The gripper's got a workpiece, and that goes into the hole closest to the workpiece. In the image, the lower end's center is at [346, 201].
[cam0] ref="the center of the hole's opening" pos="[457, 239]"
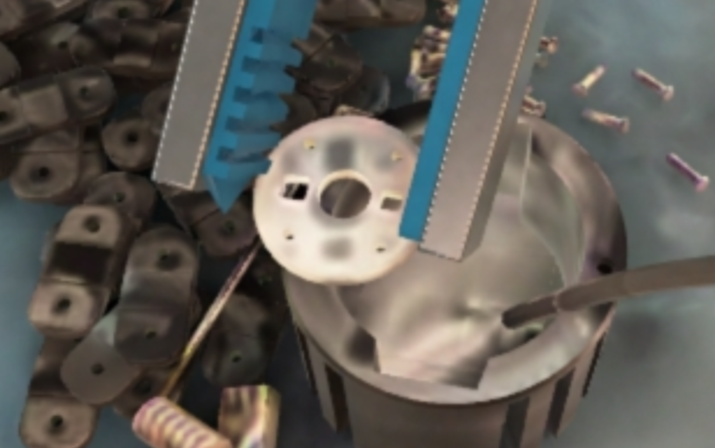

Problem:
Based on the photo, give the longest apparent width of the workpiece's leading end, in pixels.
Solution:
181
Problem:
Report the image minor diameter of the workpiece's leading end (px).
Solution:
161
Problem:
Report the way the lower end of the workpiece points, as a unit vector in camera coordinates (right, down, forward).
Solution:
[-0.12, 0.46, 0.88]
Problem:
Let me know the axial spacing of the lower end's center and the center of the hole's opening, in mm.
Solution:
2.8
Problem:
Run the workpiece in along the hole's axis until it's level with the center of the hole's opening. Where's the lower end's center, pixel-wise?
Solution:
[347, 210]
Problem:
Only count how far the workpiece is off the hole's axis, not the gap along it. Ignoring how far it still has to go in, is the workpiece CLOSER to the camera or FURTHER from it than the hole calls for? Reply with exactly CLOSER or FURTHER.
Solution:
FURTHER
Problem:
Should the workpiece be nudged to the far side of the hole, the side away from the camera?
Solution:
No
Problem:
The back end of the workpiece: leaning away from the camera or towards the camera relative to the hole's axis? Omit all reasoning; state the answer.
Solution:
Towards
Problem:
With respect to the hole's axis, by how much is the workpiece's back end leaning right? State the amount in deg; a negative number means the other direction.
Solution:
-1
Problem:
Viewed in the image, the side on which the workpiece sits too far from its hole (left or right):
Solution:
Left
